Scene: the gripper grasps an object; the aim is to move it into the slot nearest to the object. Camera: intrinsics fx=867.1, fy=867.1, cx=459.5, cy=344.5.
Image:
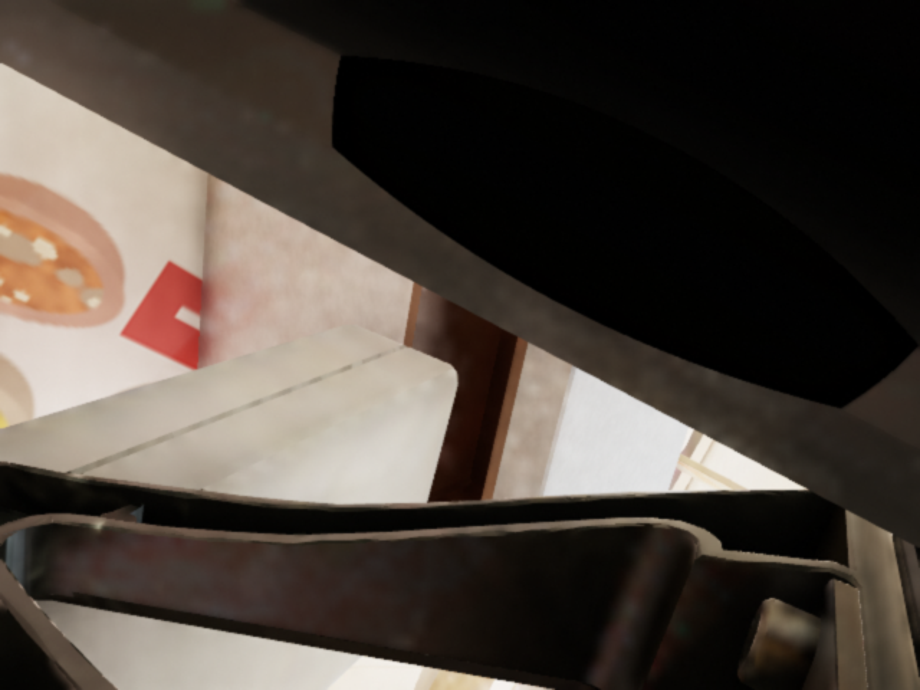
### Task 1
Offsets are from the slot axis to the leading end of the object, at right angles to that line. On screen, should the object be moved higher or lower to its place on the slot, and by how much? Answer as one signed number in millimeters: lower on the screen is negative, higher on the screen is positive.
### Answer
+3 mm
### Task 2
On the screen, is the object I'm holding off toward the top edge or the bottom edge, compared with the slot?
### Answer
bottom
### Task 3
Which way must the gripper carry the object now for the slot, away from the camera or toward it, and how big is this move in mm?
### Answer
Toward the camera, 6 mm.
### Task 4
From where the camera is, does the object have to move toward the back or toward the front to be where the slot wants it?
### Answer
front
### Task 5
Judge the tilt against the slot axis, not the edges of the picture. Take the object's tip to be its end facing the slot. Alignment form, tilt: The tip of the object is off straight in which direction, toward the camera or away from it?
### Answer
The tip is off straight by 16° away from the camera.
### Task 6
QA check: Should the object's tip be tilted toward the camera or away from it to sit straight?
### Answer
The tip should be tilted 16° toward the camera.
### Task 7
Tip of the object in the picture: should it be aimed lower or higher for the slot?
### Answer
lower
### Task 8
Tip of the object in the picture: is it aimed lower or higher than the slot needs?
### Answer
higher
